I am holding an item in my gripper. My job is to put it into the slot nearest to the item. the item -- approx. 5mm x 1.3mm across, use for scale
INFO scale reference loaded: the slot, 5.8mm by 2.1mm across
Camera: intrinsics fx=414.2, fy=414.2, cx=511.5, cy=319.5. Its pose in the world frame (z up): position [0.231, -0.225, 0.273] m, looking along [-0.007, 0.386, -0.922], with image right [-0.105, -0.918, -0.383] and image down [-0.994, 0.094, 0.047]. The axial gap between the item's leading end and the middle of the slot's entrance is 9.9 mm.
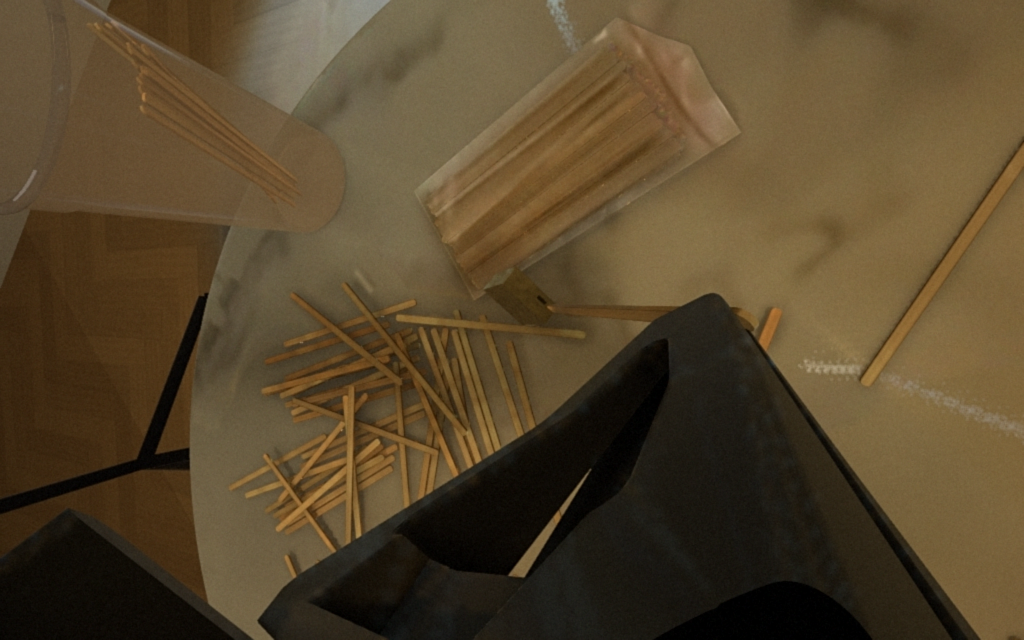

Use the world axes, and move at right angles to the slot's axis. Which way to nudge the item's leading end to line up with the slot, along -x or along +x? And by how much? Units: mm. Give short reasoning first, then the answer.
Move toward the bottom of the picture ≈ -4.7 mm, along [-1.00, -0.02, -0.03]
Move to the far side ≈ 0.6 mm, along [0.03, -0.72, -0.69]
x: -4.7 × -1.0 + 0.6 × 0.03 = 4.7 mm
Final answer: +x, 4.7 mm
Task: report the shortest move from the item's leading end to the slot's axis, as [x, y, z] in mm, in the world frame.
[4.7, -0.3, -0.3]
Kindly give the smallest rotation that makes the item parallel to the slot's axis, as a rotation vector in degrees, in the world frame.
[13, 2, 2]
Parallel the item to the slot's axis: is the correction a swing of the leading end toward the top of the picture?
no
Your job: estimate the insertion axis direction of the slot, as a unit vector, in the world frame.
[0.01, 0.70, -0.72]
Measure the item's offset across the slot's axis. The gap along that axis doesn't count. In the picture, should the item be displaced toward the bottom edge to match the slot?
No
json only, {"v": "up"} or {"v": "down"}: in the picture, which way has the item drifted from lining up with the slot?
{"v": "down"}
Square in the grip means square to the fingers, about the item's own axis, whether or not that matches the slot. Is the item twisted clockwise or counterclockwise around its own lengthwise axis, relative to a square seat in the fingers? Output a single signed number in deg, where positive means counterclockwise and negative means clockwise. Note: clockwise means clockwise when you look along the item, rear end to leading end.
6
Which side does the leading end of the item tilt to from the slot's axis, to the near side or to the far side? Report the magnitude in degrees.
far side, 13°
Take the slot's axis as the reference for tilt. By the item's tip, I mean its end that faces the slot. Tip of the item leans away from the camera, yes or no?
Yes
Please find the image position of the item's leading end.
(550, 308)
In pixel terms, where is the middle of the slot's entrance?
(541, 300)
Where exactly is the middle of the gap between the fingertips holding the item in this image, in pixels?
(698, 322)
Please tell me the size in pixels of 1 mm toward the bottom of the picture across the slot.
2.0
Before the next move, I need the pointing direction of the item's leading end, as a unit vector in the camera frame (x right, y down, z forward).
[-0.16, -0.04, 0.99]
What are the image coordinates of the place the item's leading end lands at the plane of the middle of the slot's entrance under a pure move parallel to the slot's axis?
(541, 309)
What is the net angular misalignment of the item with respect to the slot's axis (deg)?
13°
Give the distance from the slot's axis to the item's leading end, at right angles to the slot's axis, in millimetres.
4.7 mm
